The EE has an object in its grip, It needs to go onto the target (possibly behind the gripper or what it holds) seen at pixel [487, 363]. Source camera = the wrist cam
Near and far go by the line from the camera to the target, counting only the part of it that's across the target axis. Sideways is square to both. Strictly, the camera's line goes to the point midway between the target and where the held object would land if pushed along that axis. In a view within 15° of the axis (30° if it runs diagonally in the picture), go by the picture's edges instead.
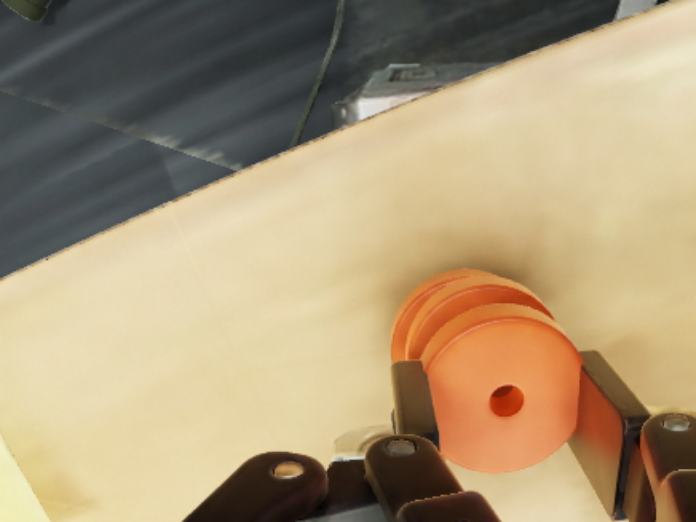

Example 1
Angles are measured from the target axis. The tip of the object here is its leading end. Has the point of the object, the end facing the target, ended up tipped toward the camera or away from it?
Toward the camera

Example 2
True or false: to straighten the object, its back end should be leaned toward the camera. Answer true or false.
true

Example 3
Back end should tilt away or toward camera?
toward

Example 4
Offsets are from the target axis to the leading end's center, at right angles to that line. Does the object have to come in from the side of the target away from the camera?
Yes

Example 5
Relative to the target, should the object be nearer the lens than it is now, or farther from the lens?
Nearer
